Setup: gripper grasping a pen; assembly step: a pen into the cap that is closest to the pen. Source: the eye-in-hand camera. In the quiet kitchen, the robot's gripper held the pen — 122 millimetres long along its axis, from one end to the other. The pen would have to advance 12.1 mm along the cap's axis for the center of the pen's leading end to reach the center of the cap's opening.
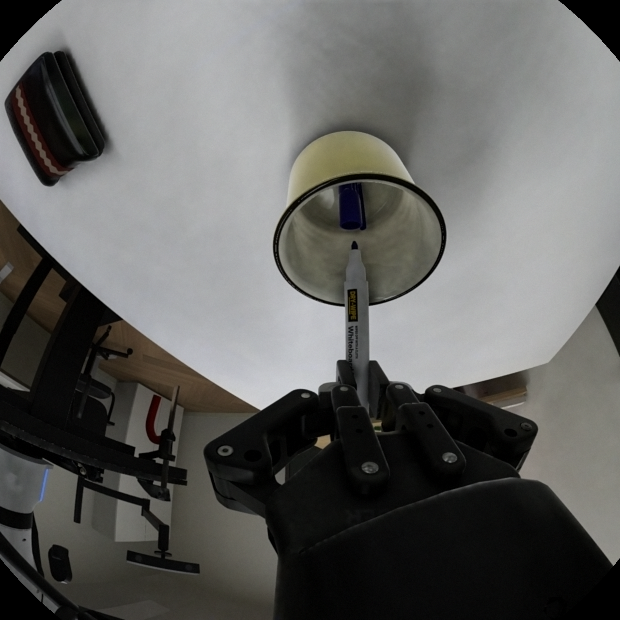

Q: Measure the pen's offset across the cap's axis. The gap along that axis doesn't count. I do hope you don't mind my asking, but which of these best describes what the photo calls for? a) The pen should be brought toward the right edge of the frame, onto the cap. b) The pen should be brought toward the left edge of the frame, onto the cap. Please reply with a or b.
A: b

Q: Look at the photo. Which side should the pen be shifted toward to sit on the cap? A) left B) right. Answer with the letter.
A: A

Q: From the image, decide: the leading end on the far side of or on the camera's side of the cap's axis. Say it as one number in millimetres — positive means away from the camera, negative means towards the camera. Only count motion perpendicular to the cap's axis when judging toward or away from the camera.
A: -1.7
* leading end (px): (354, 240)
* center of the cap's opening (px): (350, 225)
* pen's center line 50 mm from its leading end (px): (357, 316)
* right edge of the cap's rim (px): (360, 225)
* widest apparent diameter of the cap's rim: 19 px
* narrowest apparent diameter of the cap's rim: 8 px
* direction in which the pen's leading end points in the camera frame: [0.00, -0.99, 0.13]
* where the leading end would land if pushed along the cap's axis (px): (353, 224)
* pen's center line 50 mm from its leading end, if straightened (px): (357, 316)
